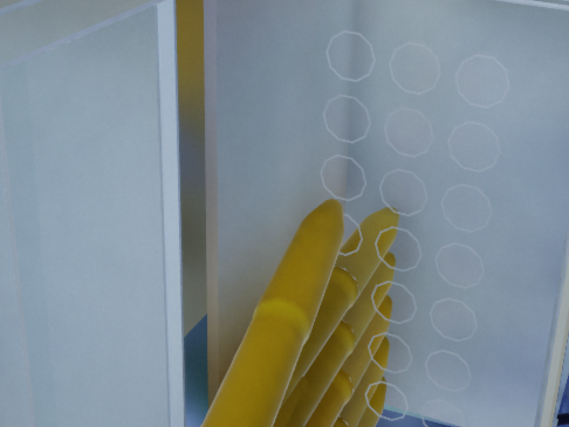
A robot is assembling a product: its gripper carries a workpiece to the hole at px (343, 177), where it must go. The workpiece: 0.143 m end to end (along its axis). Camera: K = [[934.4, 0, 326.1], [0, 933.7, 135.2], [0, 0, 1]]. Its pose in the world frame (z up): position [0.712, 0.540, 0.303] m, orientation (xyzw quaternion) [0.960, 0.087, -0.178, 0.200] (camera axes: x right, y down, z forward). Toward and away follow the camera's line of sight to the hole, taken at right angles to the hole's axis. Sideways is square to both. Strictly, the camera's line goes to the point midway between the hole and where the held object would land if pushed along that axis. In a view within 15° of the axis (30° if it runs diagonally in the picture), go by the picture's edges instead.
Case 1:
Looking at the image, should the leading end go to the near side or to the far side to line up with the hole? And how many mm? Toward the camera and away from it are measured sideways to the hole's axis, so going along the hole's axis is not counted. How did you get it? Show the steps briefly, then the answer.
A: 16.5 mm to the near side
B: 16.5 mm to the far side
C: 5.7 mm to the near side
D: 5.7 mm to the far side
Leading end at (334, 202), hole at (343, 177)
Gap along the axis ≈ 2.7 mm
Pushed straight in, it lands at (338, 198)
Its miss has a component of 18.7 px to the far side
Scale that way ≈ 3.26 px/mm
Offset = 18.7 / 3.26 = 5.7 mm
=> C
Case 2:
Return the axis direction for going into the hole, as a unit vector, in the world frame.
[0.00, 0.00, -1.00]
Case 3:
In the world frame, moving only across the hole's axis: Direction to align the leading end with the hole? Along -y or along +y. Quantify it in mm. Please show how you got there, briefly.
Move right ≈ -2.8 mm, along [0.86, -0.52, 0.00]
Move to the far side ≈ -5.7 mm, along [-0.52, -0.86, 0.00]
y: -2.8 × -0.52 + -5.7 × -0.86 = 6.4 mm
=> +y, 6.4 mm
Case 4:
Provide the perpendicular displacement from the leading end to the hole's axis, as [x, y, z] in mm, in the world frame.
[0.6, 6.3, 0.0]
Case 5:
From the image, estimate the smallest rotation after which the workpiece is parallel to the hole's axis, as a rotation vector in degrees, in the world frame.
[-4, -10, 0]
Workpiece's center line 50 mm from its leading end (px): (283, 323)
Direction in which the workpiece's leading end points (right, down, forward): [0.22, -0.45, 0.87]
